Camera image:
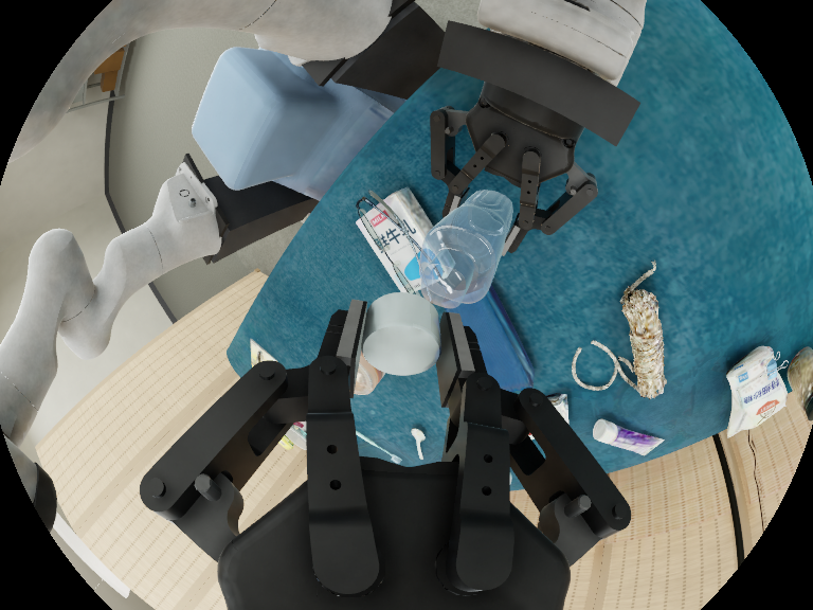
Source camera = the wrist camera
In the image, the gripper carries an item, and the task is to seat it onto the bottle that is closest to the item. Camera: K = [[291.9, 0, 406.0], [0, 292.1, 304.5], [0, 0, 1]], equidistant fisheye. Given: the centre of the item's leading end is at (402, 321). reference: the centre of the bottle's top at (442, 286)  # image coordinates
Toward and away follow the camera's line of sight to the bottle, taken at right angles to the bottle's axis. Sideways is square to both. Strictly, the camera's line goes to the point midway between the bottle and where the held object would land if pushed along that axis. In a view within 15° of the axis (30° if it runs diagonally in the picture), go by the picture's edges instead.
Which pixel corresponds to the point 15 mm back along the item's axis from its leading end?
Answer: (401, 347)
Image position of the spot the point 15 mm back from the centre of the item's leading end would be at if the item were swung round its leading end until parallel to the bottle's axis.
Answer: (387, 341)
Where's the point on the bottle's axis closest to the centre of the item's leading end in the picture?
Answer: (417, 324)
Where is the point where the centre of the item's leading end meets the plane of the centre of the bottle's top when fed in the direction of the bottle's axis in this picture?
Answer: (430, 285)
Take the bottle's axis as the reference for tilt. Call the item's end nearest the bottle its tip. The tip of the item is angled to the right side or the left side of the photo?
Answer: It is angled to the left side.
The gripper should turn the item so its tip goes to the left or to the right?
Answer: So the tip goes to the right.
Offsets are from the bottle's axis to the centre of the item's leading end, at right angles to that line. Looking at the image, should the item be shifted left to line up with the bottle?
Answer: No
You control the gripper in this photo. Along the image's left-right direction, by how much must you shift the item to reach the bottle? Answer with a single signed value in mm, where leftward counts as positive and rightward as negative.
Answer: -6.2 mm
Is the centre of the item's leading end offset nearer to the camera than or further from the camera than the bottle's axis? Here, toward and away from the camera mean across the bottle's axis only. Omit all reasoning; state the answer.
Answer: further
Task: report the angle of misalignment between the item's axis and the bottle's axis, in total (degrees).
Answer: 23.7 deg
